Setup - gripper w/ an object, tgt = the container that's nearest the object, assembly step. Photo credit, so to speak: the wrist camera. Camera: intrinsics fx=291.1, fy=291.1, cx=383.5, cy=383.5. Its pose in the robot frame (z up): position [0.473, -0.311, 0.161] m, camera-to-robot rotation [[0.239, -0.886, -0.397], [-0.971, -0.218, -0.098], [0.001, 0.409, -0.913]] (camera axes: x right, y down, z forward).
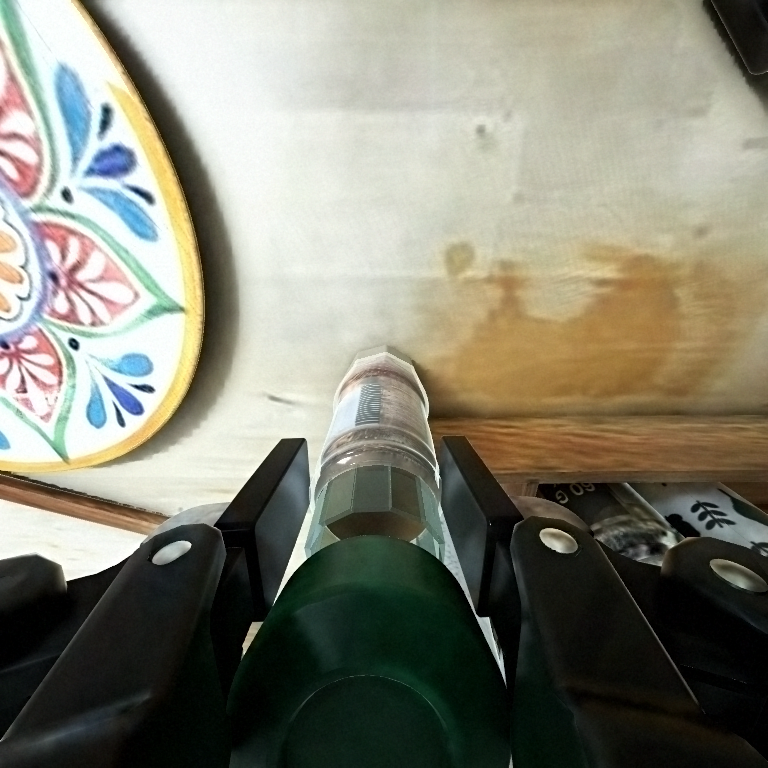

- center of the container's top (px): x=375, y=558
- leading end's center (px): x=372, y=637
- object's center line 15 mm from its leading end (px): x=368, y=726
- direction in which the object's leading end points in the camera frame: [0.00, 0.02, 1.00]
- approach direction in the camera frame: [0.00, -0.41, 0.91]
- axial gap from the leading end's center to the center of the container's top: 1.61 cm
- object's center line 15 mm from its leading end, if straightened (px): x=369, y=760
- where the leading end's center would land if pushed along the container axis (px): x=374, y=558
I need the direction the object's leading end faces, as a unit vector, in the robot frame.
[-0.42, -0.11, -0.90]
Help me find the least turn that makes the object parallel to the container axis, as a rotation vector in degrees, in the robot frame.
[6, -25, 0]
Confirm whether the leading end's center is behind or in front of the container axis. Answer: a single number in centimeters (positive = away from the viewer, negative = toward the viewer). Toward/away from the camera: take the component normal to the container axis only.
0.00
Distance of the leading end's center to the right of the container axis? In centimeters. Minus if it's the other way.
-0.02
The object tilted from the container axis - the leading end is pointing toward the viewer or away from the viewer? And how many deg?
away, 26°
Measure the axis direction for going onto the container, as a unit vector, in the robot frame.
[0.00, 0.00, -1.00]
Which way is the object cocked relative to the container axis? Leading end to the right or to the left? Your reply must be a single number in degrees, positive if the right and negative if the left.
1
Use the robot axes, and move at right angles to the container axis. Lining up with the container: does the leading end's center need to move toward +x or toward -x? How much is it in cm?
+x, 0.01 cm
